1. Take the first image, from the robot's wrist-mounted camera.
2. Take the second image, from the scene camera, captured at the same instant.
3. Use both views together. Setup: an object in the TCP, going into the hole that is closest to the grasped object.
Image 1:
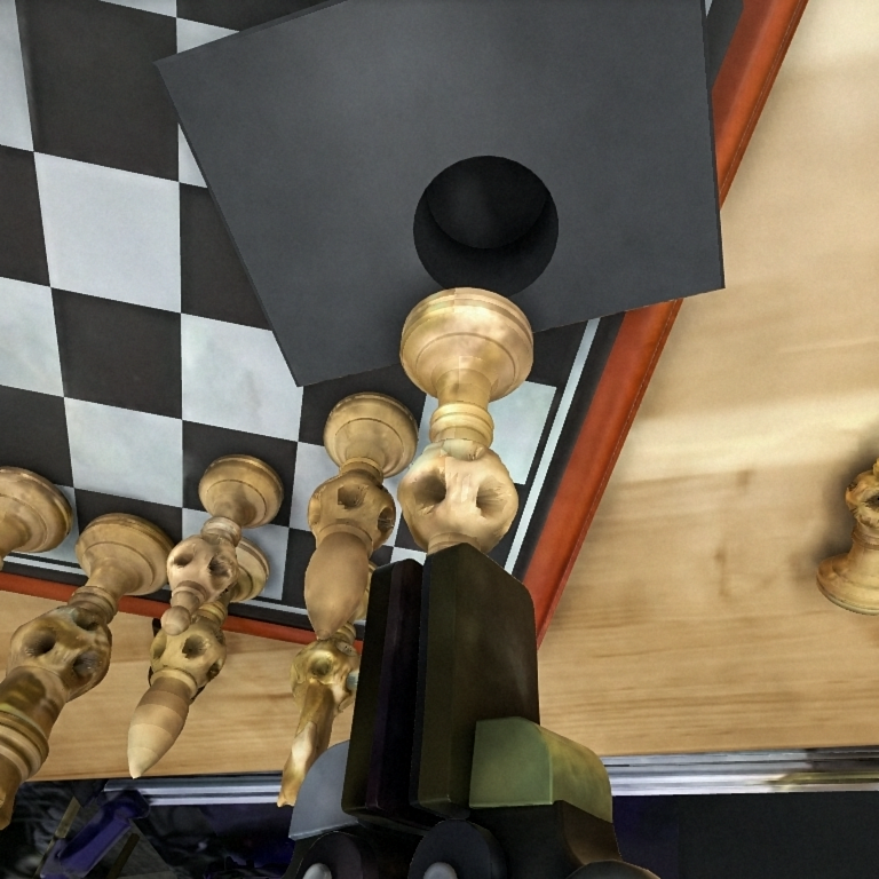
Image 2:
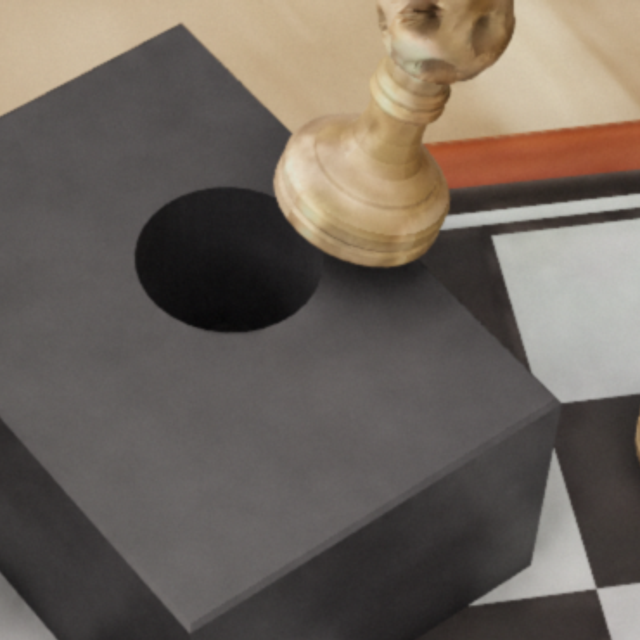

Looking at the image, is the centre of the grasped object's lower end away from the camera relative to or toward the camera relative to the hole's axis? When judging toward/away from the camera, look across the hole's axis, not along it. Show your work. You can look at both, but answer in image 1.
Image 1: leading end at (467, 337), hole at (485, 232)
Image 2: leading end at (354, 205), hole at (229, 258)
Let g be the gap along the axis, d the offset away from image 1's camera, and s the offset to the right in image 1
s ≈ -2.8 mm
In image 1 it looks 22.0 mm out along the axis: 0.29 g + 0.96 d + 0.03 s = 22.0
In image 2 it looks 9.7 mm out along the axis: 0.64 g + 0.29 d + 0.71 s = 9.7
Solving: g = 9.1 mm, d = 20.3 mm
Answer: away
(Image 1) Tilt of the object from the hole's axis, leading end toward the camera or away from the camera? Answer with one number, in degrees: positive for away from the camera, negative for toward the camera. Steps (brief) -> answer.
Leading end at (467, 337)
50 mm back along its center line: (452, 532)
If it were straight, that would be at (458, 473)
The difference has a component of 66.8 px away from the camera
At about 4.74 px/mm, that's 66.8 / 4.74 = 14.1 mm
Its tail end leans asin(14.1 / 50) = 16° that way, so its leading end points toward the camera
Answer: -16
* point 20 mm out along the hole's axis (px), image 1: (484, 264)
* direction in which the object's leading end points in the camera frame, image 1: [0.08, -0.76, 0.64]
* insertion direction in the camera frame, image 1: [0.06, -0.55, 0.83]
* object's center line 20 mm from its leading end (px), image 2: (396, 119)
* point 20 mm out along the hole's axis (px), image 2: (233, 178)
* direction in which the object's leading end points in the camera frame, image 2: [-0.33, 0.63, 0.70]
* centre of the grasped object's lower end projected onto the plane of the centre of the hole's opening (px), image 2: (351, 240)
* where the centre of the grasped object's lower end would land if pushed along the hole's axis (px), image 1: (468, 320)
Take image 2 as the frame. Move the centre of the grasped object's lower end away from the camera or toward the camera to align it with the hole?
toward
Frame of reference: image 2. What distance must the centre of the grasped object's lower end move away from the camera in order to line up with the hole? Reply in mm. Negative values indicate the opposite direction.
-5.8
